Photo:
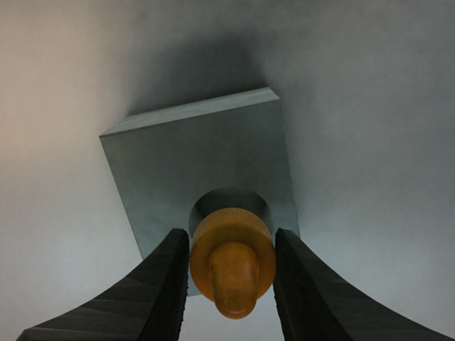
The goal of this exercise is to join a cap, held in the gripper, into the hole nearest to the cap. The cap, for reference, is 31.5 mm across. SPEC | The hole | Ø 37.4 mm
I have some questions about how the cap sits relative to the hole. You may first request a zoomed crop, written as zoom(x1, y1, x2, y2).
zoom(120, 61, 400, 341)
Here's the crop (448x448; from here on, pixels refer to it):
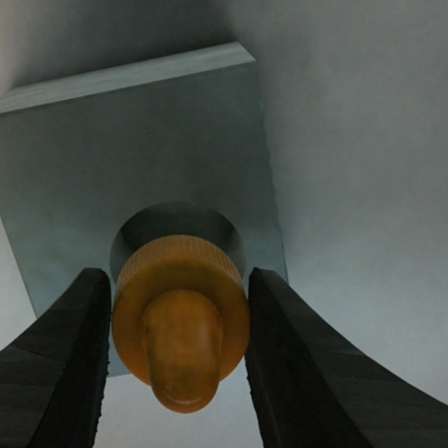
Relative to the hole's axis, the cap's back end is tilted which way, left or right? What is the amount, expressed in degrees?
right, 1°
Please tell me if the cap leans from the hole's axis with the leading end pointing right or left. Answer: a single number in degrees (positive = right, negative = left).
-1
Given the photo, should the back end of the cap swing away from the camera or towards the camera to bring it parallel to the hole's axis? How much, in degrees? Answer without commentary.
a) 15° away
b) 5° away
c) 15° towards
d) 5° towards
a
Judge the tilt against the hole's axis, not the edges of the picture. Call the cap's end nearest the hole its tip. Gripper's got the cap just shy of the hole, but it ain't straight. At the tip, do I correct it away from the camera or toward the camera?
Toward
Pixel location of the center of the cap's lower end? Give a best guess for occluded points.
(179, 296)
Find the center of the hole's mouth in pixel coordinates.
(177, 263)
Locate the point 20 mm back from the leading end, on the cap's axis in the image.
(181, 328)
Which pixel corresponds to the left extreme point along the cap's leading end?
(115, 298)
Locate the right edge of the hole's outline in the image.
(246, 261)
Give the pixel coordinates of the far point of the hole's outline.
(179, 320)
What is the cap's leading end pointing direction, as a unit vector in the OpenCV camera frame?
[-0.01, -0.10, 1.00]
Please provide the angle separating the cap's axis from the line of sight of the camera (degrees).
19°
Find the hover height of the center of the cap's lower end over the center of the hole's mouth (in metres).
0.0162 m
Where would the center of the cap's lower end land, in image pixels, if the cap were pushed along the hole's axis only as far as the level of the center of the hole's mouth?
(178, 263)
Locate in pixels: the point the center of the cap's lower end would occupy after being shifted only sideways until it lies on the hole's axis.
(178, 296)
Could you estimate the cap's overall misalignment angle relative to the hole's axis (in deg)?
15°
